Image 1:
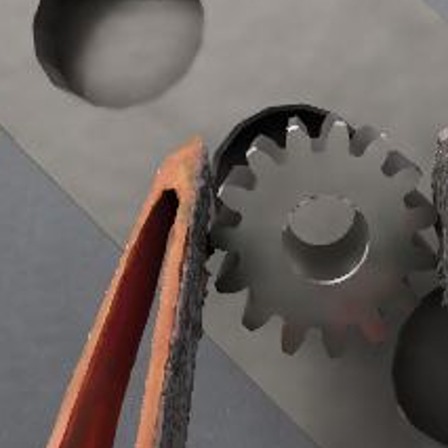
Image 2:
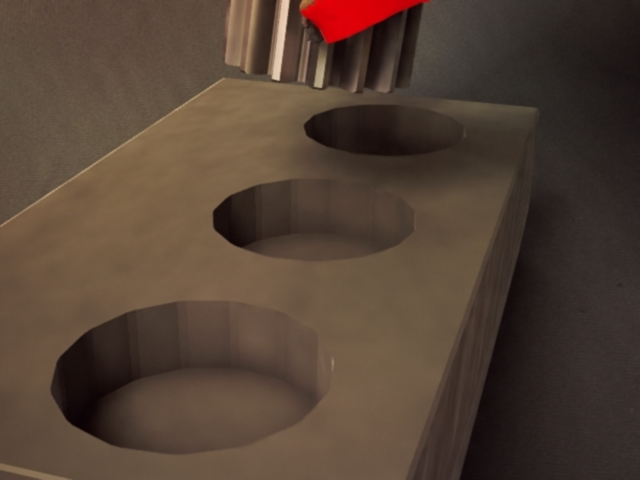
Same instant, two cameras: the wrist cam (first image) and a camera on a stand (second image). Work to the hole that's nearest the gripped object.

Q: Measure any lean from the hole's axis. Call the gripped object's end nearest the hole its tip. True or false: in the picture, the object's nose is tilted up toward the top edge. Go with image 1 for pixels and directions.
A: True
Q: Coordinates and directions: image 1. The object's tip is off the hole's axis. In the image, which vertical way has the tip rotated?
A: Up
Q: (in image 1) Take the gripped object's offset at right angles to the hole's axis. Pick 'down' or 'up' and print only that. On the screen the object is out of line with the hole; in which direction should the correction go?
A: up
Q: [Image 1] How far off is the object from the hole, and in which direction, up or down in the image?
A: 3.1 mm down
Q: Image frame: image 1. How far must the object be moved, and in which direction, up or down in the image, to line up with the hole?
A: 3.1 mm up
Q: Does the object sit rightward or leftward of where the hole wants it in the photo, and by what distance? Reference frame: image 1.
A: Rightward, 6.6 mm
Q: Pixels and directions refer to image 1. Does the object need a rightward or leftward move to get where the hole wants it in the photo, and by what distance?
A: Leftward, 6.6 mm
